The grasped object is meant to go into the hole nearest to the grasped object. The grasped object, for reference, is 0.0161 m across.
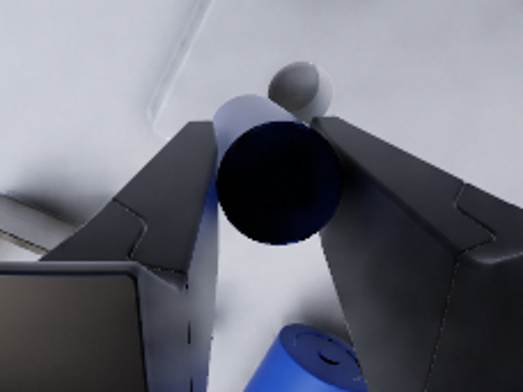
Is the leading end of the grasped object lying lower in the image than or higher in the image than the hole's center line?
higher

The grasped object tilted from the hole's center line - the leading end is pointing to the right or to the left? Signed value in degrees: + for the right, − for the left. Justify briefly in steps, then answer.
Leading end at x=249, y=135
30 mm back along its center line: x=265, y=160
If it were straight, that would be at x=279, y=193
The difference has a component of 14.8 px to the left
At about 6.44 px/mm, that's 14.8 / 6.44 = 2.3 mm
Its back end leans asin(2.3 / 30) = 4° that way, so its leading end points to the right
Answer: 4

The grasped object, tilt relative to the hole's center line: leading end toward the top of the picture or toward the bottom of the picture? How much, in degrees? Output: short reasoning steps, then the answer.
Leading end at x=249, y=135
30 mm back along its center line: x=265, y=160
If it were straight, that would be at x=279, y=193
The difference has a component of 32.5 px toward the top of the picture
At about 6.1 px/mm, that's 32.5 / 6.1 = 5.3 mm
Its back end leans asin(5.3 / 30) = 10° that way, so its leading end points toward the bottom of the picture
Answer: down, 10°

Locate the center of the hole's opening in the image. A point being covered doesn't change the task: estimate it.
x=300, y=94

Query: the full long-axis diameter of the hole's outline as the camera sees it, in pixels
67 px

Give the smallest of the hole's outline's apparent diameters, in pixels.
62 px

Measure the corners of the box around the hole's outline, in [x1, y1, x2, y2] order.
[268, 62, 332, 126]

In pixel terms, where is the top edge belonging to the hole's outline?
x=301, y=61

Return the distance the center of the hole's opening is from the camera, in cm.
17.6 cm

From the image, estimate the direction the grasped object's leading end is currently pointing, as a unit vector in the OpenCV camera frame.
[-0.02, -0.03, 1.00]

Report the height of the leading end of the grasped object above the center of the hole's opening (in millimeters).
38.6 mm

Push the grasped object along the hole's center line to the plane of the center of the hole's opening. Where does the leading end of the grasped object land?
x=225, y=89
